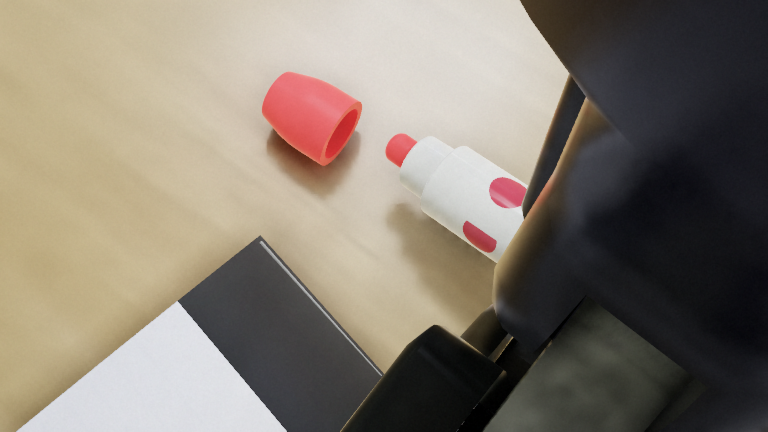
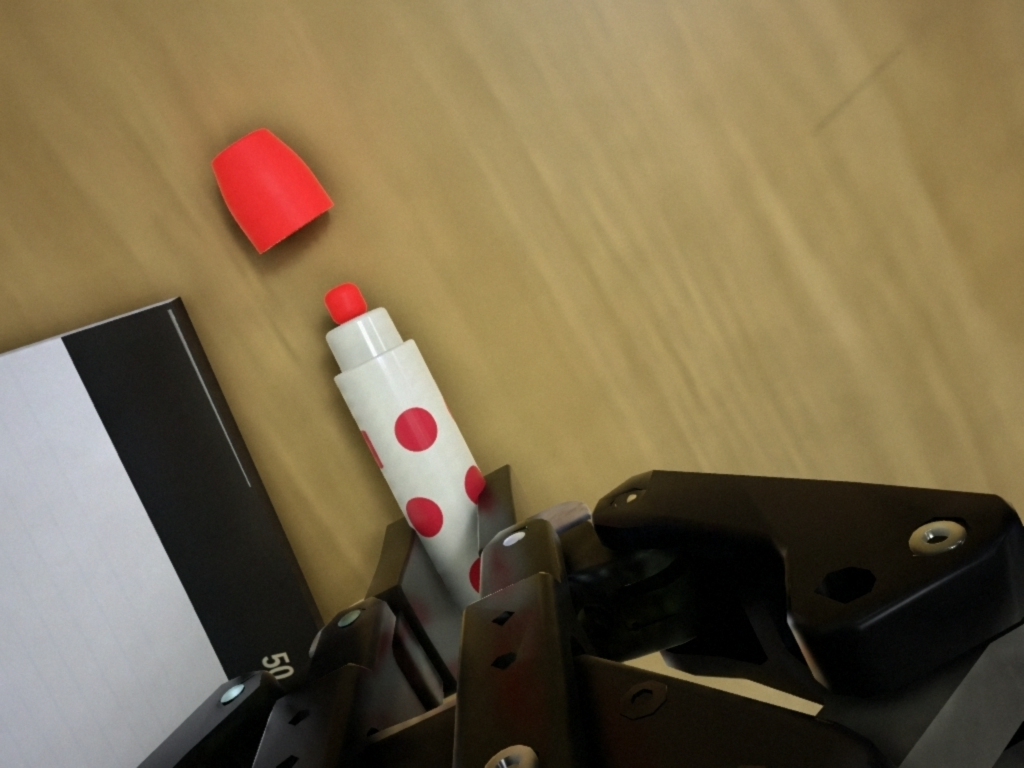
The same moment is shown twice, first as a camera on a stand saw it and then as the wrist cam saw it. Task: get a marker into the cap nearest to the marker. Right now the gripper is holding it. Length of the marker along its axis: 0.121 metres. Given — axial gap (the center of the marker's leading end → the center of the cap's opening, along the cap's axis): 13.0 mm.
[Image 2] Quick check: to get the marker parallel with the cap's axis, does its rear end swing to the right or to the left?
right

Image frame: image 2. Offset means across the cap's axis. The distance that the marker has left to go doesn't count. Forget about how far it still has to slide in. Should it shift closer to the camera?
No

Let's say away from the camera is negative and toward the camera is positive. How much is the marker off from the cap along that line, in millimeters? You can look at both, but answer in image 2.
+8.5 mm

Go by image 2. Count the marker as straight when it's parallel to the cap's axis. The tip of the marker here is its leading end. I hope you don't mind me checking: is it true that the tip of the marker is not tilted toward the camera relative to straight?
Yes

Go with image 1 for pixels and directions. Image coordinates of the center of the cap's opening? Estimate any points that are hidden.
(341, 133)

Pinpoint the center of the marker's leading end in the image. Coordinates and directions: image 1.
(391, 143)

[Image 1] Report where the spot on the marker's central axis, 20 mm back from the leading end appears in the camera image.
(462, 191)

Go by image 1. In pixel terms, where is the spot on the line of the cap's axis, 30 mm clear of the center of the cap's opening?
(449, 201)

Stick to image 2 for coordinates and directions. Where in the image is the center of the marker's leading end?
(337, 287)

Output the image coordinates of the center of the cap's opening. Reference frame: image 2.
(297, 229)

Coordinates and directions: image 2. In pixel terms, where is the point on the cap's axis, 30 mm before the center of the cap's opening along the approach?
(385, 353)

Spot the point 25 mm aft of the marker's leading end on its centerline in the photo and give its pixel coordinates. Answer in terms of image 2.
(396, 404)

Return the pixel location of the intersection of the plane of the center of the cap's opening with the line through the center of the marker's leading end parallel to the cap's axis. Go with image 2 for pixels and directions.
(296, 229)

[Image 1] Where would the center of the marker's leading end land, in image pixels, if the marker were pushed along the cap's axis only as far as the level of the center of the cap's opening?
(343, 113)

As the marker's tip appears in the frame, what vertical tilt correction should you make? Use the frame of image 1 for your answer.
Tip tilted down

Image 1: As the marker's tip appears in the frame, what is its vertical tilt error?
Tip tilted up
